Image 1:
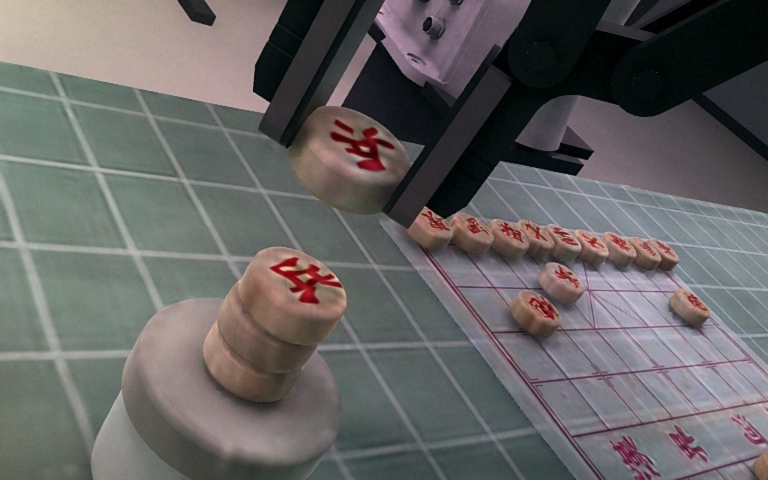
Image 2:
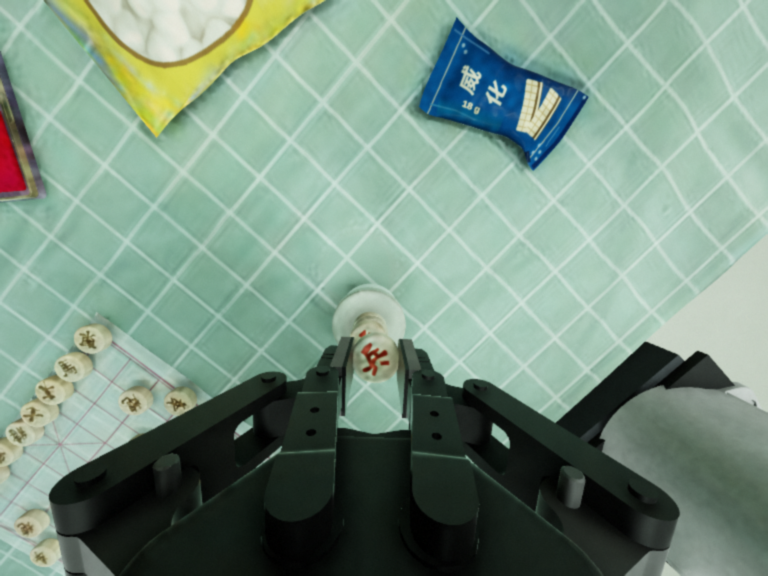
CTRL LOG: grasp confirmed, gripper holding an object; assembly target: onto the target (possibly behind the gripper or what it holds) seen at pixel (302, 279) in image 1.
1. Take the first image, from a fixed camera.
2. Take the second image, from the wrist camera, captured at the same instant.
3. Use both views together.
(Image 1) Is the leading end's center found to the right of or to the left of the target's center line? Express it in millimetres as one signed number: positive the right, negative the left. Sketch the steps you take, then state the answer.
Leading end at [339, 176], target at [302, 279]
Gap along the axis ≈ 30.0 mm
Pushed straight on, it lands at [278, 277]
Its miss has a component of 21.1 px to the left
Scale that way ≈ 4.3 px/mm
Offset = 21.1 / 4.3 = 4.9 mm
Final answer: -4.9
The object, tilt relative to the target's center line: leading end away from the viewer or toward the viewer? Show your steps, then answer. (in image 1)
If it were straight, the object would be seen about 65° from end-on
It's seen about 57° from end-on
Its back end leans 65 - 57 = 8° toward the viewer, so its leading end points away from the viewer
Final answer: away
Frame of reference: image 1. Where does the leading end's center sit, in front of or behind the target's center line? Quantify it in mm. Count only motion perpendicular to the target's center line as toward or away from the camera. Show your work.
Image 1: leading end at [339, 176], target at [302, 279]
Image 2: leading end at [375, 354], target at [368, 342]
Let g be the gap along the axis, d the offset away from image 1's camera, and s the offset to the right in image 1
s ≈ -4.9 mm
In image 1 it looks 22.9 mm out along the axis: 0.85 g + 0.53 d + 0.01 s = 22.9
In image 2 it looks 6.2 mm out along the axis: 0.37 g + 0.93 d + 0.09 s = 6.2
Solving: g = 30.0 mm, d = -4.8 mm
Final answer: in front, 4.8 mm
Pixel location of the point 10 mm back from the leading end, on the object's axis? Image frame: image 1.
[360, 141]
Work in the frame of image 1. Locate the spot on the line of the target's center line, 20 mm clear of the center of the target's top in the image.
[342, 215]
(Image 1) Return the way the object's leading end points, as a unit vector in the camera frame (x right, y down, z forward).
[-0.46, 0.68, 0.57]
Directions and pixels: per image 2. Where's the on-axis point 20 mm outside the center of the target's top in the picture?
[367, 355]
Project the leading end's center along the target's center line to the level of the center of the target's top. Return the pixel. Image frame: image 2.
[375, 335]
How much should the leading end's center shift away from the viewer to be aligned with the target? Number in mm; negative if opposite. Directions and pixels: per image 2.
5.0
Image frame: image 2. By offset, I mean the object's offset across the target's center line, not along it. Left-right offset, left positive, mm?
-4.6 mm
